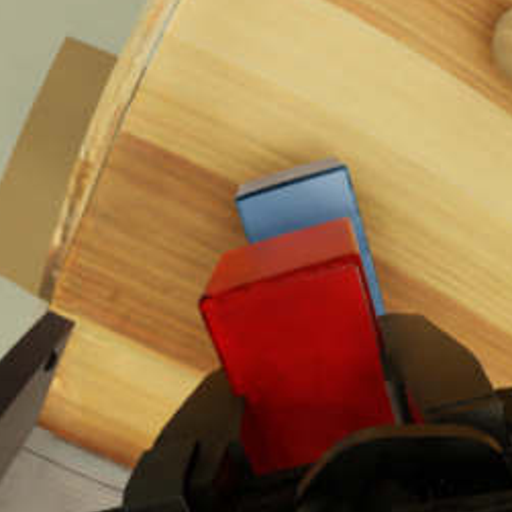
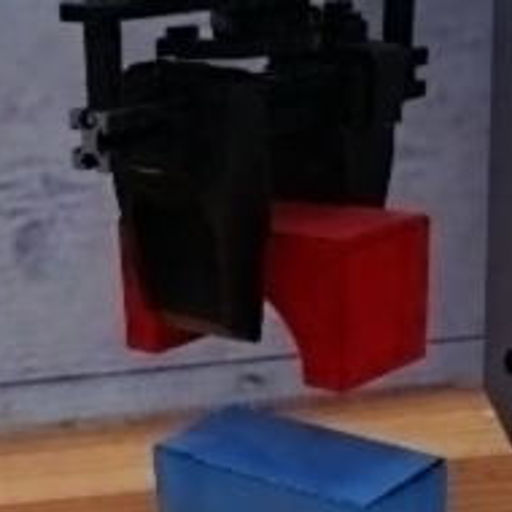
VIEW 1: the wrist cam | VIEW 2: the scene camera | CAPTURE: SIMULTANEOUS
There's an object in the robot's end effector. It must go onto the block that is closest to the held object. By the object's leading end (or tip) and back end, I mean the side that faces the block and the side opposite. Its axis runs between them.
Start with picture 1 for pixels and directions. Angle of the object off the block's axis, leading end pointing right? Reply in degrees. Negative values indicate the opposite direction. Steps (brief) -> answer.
Leading end at (322, 356)
20 mm back along its center line: (324, 400)
If it were straight, that would be at (330, 397)
The difference has a component of 6.3 px left
At about 4.96 px/mm, that's 6.3 / 4.96 = 1.3 mm
Its back end leans asin(1.3 / 20) = 4° that way, so its leading end points right
Final answer: +4

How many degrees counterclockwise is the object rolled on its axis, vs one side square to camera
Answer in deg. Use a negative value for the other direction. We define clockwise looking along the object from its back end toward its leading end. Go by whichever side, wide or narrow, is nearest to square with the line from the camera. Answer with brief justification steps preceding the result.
Across its leading end, its midline runs from (263, 372) to (383, 340)
Square to the camera, that would run from (260, 359) to (385, 354)
So it's rolled about 14° counterclockwise
Final answer: +14

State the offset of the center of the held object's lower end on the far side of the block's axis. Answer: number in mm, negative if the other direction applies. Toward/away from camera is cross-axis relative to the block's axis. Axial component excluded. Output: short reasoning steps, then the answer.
Picture 1: leading end at (322, 356), block at (323, 292)
Picture 2: leading end at (271, 353), block at (294, 450)
Let g be the gap along the axis, d the offset away from picture 1's camera, and s the offset to the right in picture 1
s ≈ -3.3 mm
In picture 1 it looks 14.3 mm out along the axis: 0.32 g + 0.95 d + 0.03 s = 14.3
In picture 2 it looks 21.1 mm out along the axis: 0.91 g + 0.29 d - 0.29 s = 21.1
Solving: g = 19.4 mm, d = 8.6 mm
Final answer: +8.6
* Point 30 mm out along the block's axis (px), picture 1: (334, 337)
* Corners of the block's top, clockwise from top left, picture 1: (231, 197), (347, 162), (403, 378), (302, 407)
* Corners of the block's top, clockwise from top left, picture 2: (148, 444), (233, 401), (451, 456), (367, 509)
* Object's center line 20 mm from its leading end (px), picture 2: (269, 259)
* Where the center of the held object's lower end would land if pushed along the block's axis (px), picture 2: (276, 435)
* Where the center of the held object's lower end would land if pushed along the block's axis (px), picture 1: (317, 326)

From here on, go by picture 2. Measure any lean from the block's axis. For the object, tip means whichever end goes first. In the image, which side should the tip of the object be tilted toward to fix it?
Right

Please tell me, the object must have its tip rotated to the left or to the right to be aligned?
To the right.

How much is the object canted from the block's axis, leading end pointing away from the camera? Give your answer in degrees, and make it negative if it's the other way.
-4

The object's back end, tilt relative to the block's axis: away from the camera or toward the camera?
Away
